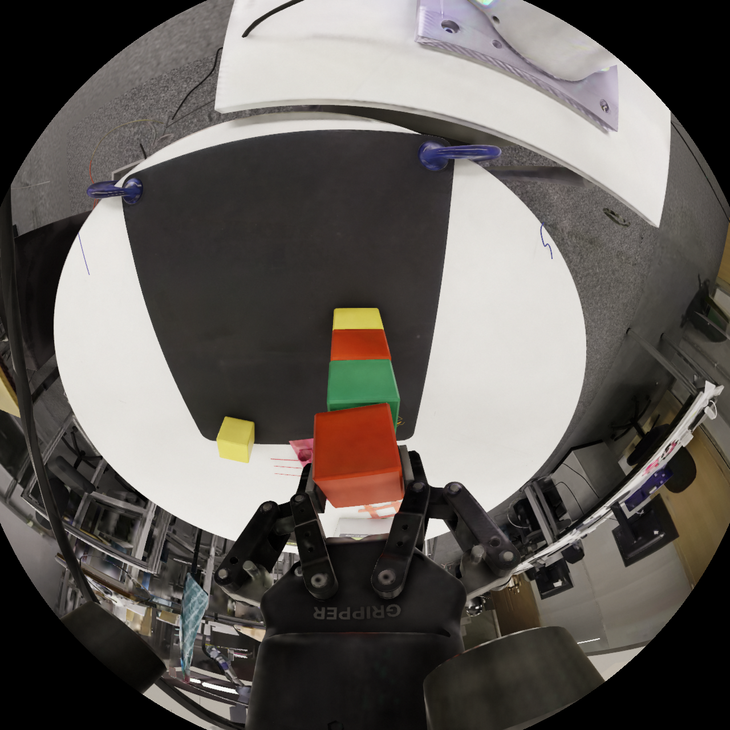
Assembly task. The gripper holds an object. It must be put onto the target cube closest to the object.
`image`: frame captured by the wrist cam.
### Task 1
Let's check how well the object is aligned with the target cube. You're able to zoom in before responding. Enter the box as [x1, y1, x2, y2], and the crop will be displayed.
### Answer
[260, 360, 430, 530]
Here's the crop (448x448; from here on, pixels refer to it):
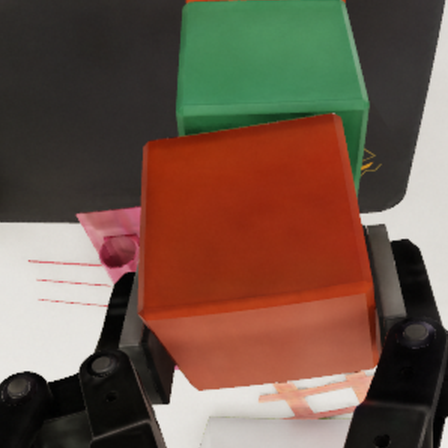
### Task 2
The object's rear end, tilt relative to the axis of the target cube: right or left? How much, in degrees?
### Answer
0 deg
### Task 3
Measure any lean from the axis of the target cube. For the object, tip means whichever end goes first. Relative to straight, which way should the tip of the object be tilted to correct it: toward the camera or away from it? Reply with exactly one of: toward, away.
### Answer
away
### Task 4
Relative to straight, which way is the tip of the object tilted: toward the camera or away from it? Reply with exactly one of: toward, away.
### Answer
toward
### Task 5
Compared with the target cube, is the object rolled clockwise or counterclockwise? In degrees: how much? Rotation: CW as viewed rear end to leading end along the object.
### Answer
10 deg counterclockwise
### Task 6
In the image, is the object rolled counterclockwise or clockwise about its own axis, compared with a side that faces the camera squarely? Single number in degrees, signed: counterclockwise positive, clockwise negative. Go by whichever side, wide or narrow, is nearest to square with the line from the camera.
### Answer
7
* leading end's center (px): [256, 180]
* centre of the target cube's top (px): [273, 174]
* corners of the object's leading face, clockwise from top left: [143, 137], [337, 107], [352, 214], [190, 238]
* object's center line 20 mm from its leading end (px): [261, 243]
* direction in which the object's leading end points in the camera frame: [-0.08, -0.65, 0.75]
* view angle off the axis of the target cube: 49 deg
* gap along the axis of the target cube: 0.0024 m
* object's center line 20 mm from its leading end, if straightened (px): [260, 239]
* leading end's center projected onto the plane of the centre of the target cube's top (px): [255, 174]
